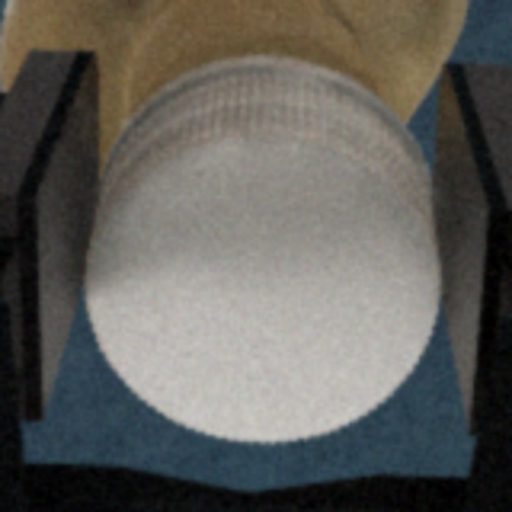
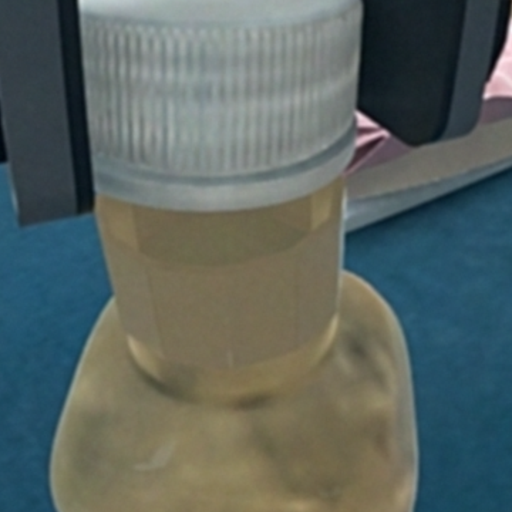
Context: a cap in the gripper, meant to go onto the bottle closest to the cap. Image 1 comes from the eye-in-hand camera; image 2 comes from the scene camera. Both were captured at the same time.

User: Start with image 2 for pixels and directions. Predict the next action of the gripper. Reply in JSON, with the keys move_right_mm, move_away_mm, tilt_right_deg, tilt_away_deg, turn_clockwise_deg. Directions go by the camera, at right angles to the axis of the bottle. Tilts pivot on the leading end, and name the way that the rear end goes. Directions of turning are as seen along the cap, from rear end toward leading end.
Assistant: {"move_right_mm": 1.1, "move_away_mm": -2.9, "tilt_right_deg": -6, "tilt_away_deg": -2, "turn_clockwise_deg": 0}
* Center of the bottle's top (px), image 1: (260, 158)
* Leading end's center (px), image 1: (265, 212)
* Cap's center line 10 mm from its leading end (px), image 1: (263, 254)
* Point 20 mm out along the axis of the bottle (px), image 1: (276, 239)
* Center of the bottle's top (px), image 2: (218, 191)
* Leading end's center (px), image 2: (203, 129)
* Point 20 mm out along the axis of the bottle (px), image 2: (204, 42)
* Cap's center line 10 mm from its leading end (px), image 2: (204, 53)
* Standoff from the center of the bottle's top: 7 mm
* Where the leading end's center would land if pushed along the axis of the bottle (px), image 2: (208, 180)
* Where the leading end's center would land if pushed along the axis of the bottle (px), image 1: (259, 183)
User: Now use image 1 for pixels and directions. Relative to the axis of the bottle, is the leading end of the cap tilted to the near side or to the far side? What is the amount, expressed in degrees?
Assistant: 1 degree to the far side
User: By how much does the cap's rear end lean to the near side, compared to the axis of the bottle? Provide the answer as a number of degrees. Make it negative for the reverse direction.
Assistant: 1
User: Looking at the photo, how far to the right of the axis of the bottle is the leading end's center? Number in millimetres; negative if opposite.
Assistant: -1
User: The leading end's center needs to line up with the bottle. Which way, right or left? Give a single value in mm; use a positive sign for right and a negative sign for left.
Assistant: 1
